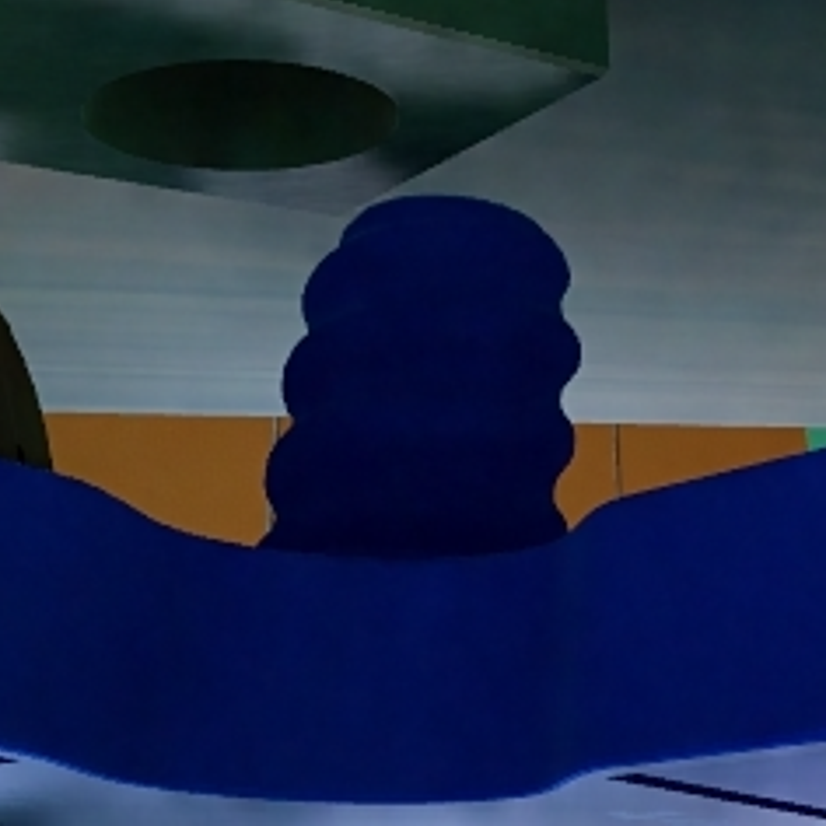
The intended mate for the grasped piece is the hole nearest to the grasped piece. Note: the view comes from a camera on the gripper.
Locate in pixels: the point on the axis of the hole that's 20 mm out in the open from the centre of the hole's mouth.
(218, 406)
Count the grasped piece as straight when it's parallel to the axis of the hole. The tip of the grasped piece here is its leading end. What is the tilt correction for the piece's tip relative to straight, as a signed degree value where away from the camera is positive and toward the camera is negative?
-5°
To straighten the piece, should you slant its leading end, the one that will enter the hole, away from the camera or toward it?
toward
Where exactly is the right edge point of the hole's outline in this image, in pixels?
(400, 119)
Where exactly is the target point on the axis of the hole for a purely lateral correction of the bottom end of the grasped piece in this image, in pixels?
(237, 191)
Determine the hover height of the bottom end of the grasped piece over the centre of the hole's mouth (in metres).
0.005 m
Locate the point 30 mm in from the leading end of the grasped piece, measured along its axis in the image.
(401, 663)
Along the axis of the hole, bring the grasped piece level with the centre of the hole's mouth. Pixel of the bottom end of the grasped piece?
(454, 170)
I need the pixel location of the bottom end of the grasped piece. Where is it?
(454, 236)
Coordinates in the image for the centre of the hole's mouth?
(243, 119)
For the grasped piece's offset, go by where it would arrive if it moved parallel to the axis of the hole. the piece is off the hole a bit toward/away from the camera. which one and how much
away, 12 mm
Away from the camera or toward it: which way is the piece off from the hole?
away
